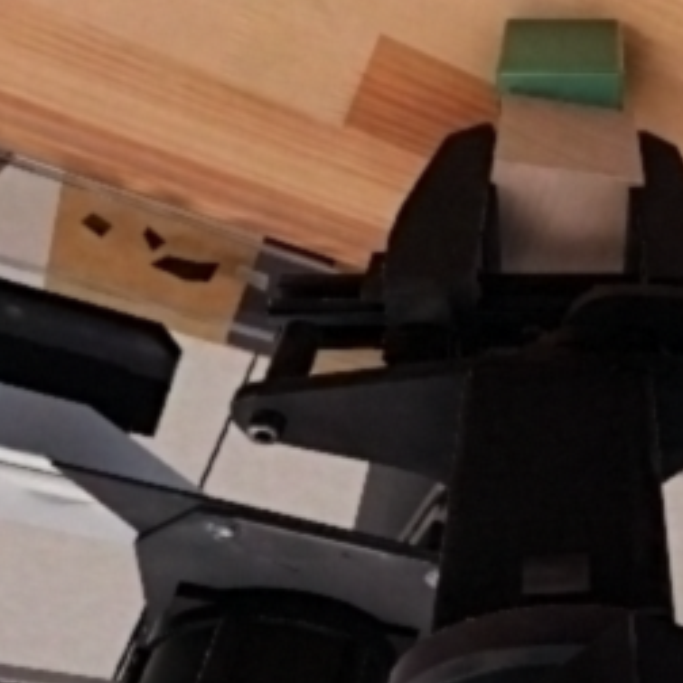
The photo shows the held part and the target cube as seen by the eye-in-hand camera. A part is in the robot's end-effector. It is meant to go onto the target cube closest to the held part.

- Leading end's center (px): (560, 155)
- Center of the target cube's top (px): (561, 126)
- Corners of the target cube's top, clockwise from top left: (494, 70), (624, 70), (621, 177), (503, 177)
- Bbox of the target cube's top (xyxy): [494, 70, 624, 177]
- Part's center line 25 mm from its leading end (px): (559, 217)
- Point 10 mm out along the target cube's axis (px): (560, 150)
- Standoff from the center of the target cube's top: 3 mm
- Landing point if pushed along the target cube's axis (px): (561, 148)
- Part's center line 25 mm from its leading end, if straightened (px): (557, 222)

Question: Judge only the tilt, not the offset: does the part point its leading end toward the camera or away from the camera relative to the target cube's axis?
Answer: Away

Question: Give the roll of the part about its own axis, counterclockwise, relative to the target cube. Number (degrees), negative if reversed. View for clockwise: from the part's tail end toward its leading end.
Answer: -10

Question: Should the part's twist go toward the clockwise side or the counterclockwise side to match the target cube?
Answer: counterclockwise

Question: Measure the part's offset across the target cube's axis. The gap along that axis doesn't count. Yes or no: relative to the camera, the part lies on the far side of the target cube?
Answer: Yes

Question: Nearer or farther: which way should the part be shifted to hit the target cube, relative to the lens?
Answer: Nearer

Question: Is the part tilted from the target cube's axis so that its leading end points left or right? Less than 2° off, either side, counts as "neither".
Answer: neither

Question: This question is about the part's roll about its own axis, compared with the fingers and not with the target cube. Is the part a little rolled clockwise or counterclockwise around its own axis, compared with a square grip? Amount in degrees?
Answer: Clockwise, 8°

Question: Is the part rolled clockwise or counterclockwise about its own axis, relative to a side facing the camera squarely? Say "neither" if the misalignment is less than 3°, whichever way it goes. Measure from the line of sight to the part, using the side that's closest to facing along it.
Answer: Clockwise
